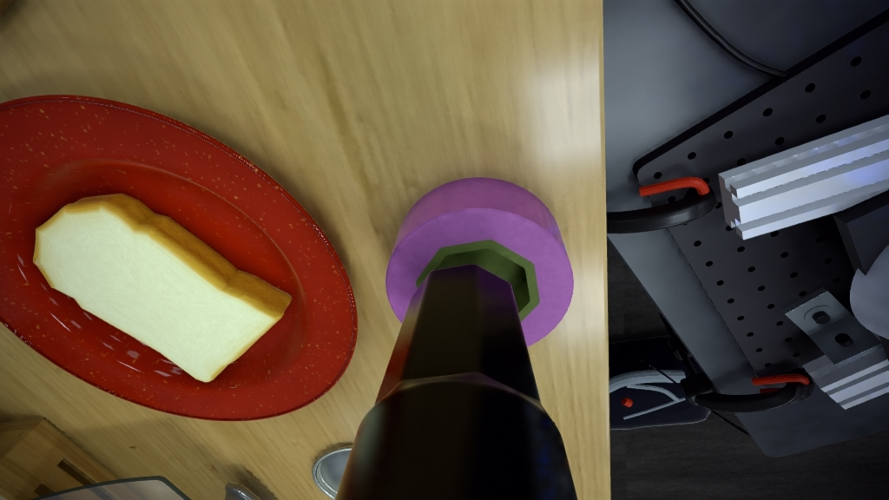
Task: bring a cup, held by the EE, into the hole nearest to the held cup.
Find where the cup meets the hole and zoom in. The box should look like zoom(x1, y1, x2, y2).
zoom(240, 30, 710, 500)
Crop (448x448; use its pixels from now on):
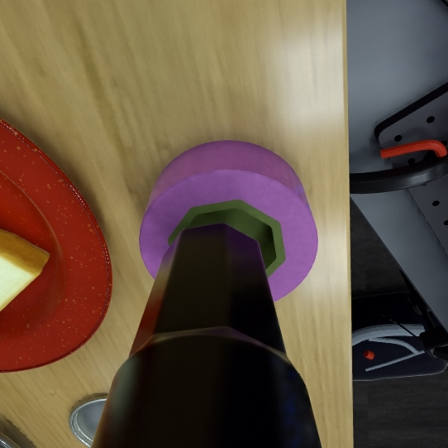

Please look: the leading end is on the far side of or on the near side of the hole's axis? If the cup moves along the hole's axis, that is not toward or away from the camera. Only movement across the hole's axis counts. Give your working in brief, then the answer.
Leading end at (213, 263), hole at (226, 249)
Gap along the axis ≈ 20.6 mm
Pushed straight in, it lands at (214, 239)
Its miss has a component of 9.9 px to the near side
Scale that way ≈ 1.38 px/mm
Offset = 9.9 / 1.38 = 7.2 mm
Final answer: near side

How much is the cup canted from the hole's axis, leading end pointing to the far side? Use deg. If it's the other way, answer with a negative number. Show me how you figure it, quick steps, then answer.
If it were straight, the cup would be seen about 41° from end-on
It's seen about 40° from end-on
Its rear end leans 41 - 40 = 1° to the near side, so its leading end points to the far side
Final answer: 1

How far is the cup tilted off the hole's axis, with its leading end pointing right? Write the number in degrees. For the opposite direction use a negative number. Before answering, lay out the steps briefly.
Leading end at (213, 263)
50 mm back along its center line: (210, 341)
If it were straight, that would be at (209, 341)
The difference has a component of 1.0 px right
At about 2.4 px/mm, that's 1.0 / 2.4 = 0.4 mm
Its rear end leans asin(0.4 / 50) = 0° that way
Final answer: 0
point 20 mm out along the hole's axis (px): (226, 273)
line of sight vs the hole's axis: 39°
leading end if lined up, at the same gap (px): (226, 274)
